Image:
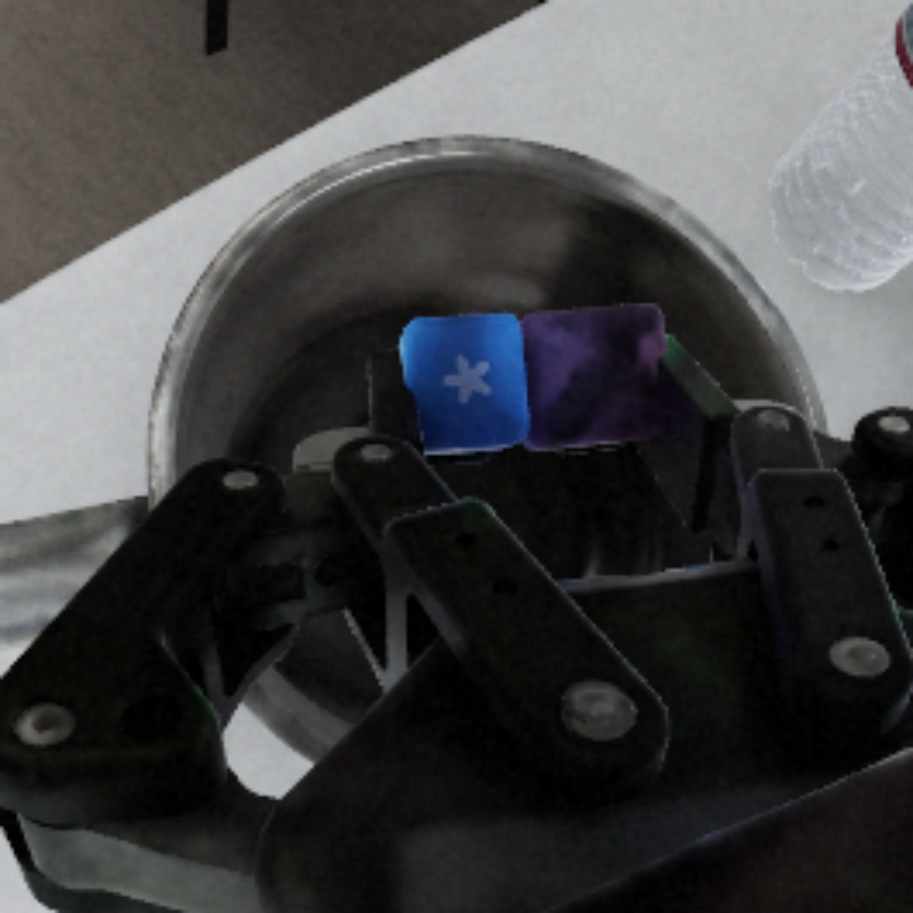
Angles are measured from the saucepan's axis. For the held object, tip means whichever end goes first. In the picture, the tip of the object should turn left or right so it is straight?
left

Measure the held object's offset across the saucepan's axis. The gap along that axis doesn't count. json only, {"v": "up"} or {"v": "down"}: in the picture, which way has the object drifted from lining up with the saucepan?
{"v": "up"}

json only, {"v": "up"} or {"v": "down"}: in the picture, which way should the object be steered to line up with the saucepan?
{"v": "down"}

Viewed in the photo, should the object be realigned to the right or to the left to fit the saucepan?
Right

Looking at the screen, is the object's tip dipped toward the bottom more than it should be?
No
